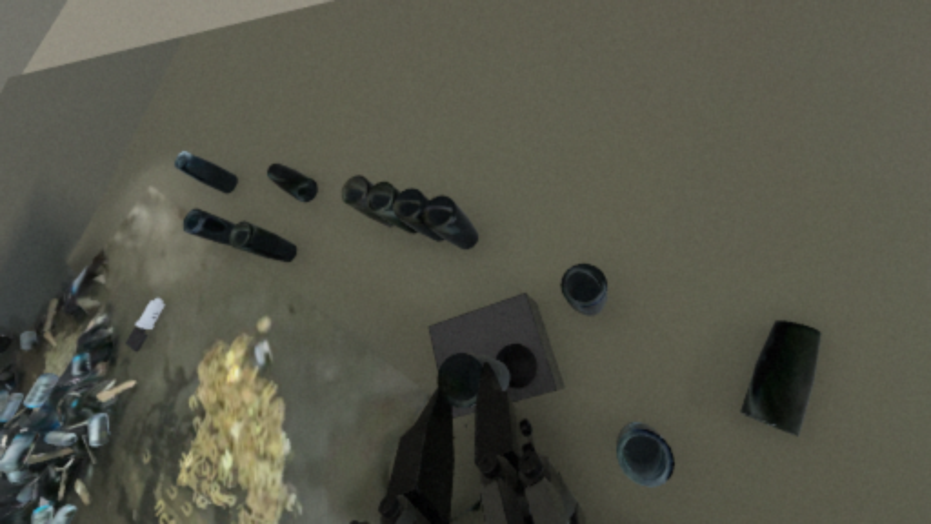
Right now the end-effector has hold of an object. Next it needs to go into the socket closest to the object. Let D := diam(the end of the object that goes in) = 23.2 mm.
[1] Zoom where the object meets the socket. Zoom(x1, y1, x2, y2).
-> zoom(410, 280, 600, 470)
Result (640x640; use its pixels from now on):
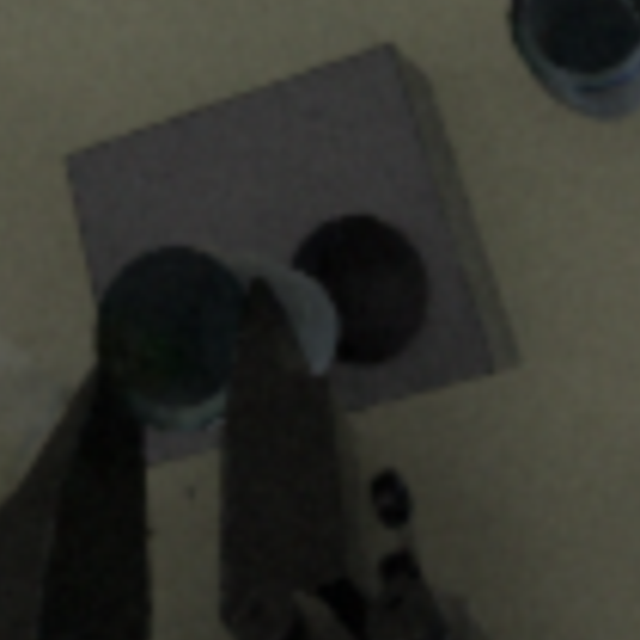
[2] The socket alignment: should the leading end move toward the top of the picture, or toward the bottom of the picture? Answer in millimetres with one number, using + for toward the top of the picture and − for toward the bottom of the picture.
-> +6
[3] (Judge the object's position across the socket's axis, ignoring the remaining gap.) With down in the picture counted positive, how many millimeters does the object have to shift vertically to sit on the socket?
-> -6 mm
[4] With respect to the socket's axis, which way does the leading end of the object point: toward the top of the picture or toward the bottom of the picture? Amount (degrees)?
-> 1 deg up
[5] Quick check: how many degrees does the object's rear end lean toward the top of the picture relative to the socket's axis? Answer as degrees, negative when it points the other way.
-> -1
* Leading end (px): [284, 327]
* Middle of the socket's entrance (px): [356, 289]
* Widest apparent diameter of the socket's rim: 153 px
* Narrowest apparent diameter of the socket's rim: 142 px
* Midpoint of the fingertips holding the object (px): [194, 320]
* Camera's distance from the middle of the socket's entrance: 22.5 cm
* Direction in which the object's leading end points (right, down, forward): [0.35, 0.25, 0.90]
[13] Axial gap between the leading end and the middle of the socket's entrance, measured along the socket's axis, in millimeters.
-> Hard to tell when looking along the axis: probably 0 to 11 mm. A look from the side would settle it.
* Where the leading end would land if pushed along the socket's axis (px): [288, 327]
